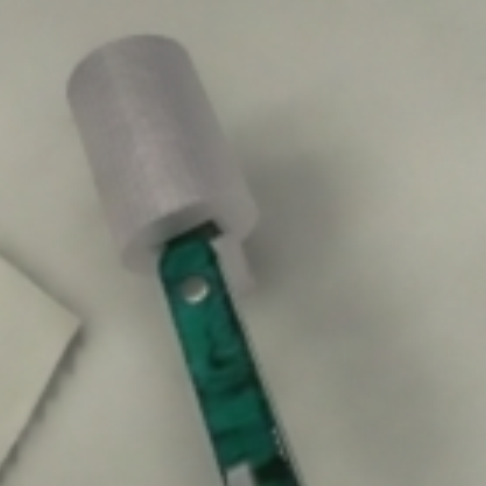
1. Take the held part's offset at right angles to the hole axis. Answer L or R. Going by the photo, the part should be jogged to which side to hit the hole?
R
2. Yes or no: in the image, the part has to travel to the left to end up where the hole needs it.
No
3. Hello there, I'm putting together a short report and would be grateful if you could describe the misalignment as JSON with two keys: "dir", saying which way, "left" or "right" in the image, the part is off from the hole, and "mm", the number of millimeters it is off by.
{"dir": "left", "mm": 1.8}
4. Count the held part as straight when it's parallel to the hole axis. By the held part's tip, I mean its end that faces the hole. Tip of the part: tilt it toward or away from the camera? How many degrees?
Toward, 6°
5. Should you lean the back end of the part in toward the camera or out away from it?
away
